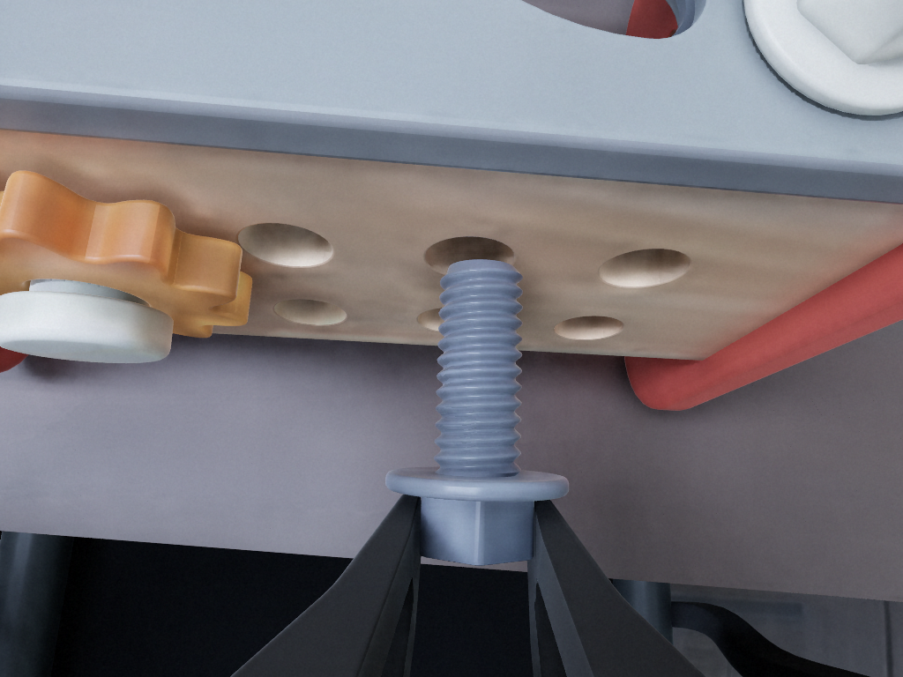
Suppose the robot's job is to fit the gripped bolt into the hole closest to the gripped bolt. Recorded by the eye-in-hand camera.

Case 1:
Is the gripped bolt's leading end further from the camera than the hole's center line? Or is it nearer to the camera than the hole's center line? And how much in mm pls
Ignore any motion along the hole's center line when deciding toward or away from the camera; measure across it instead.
0.0 mm
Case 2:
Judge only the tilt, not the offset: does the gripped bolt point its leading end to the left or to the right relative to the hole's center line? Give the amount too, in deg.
0.7 degrees right
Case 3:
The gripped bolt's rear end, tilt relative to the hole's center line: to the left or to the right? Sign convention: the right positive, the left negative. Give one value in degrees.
-0.7
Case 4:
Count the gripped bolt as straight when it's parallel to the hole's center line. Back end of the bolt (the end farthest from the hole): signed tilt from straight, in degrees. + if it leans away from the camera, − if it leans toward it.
10.7°
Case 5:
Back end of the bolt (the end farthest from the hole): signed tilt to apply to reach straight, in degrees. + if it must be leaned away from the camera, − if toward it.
-10.7°
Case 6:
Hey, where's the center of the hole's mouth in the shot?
(469, 258)
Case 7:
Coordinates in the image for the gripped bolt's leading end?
(484, 268)
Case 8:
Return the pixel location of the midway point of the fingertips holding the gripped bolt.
(475, 518)
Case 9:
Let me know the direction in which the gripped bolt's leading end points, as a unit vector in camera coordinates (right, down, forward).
[0.03, -0.99, 0.15]
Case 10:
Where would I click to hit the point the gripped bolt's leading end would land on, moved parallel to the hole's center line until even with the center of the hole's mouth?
(484, 258)
